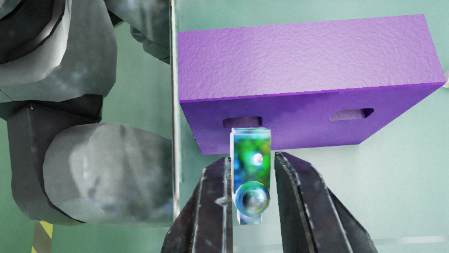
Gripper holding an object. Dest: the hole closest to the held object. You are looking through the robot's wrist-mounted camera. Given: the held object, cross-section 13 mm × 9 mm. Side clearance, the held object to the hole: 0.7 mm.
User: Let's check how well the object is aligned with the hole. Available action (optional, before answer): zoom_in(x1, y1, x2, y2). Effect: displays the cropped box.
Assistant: zoom_in(140, 73, 320, 253)
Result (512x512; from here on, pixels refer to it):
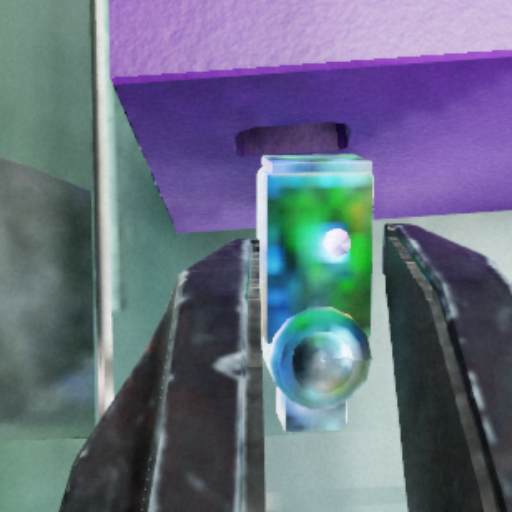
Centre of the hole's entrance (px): (292, 139)
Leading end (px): (315, 158)
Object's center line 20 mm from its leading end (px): (314, 324)
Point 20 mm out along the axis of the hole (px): (306, 301)
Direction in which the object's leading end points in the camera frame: [0.00, -1.00, -0.10]
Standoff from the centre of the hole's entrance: 4 mm
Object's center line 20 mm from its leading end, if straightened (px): (331, 330)
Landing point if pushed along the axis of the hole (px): (312, 126)
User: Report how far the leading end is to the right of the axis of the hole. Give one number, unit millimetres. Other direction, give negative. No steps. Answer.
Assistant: +3
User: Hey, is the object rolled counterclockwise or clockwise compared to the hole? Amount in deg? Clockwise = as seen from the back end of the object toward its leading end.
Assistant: 8.2° clockwise
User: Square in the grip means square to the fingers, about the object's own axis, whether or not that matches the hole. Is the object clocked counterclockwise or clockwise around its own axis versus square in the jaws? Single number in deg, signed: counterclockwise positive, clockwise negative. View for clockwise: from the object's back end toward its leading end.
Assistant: -8.4
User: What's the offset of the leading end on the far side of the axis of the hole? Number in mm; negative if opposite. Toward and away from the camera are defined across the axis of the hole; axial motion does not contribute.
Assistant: -4
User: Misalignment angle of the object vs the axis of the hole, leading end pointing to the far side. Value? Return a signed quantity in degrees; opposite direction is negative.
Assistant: -24.3
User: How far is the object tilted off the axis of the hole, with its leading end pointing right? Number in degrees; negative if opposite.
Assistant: +5.5
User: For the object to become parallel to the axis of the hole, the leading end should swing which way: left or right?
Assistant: Left
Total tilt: 24.9°
